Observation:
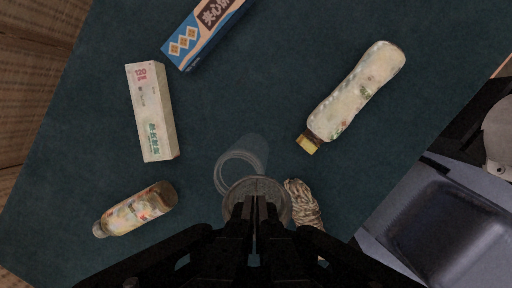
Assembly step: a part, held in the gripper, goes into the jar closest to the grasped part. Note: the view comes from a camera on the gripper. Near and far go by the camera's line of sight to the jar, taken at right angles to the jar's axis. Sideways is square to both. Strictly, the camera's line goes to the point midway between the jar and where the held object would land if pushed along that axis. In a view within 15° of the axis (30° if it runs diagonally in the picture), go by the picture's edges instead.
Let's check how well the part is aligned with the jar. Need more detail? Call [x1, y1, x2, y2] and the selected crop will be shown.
[200, 100, 370, 270]
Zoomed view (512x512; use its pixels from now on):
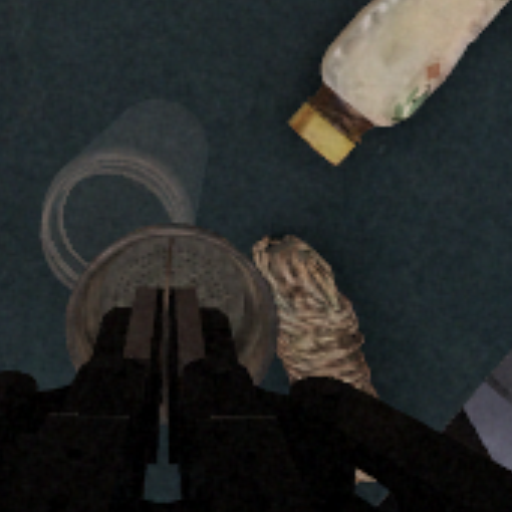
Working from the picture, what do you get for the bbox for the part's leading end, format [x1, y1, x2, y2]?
[90, 225, 253, 376]
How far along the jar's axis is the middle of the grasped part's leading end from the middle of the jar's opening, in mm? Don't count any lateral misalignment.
Hard to tell from this far: about 73 to 103 mm. A closer look would help.
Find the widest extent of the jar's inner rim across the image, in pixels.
130
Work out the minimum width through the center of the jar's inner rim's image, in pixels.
120
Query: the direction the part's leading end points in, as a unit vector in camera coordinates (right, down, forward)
[0.00, -0.20, 0.98]
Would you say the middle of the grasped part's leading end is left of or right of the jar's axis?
Right
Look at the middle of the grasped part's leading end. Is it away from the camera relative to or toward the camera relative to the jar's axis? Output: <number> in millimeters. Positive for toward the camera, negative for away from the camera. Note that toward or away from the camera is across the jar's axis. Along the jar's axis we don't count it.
28
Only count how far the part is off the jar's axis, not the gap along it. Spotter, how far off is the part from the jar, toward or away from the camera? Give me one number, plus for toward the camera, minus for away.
+28 mm
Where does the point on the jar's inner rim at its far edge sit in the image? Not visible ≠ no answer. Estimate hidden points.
(87, 294)
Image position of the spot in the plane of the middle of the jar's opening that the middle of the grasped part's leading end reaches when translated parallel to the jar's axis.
(193, 201)
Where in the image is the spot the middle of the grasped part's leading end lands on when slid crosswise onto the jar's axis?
(44, 354)
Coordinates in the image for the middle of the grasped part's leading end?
(171, 302)
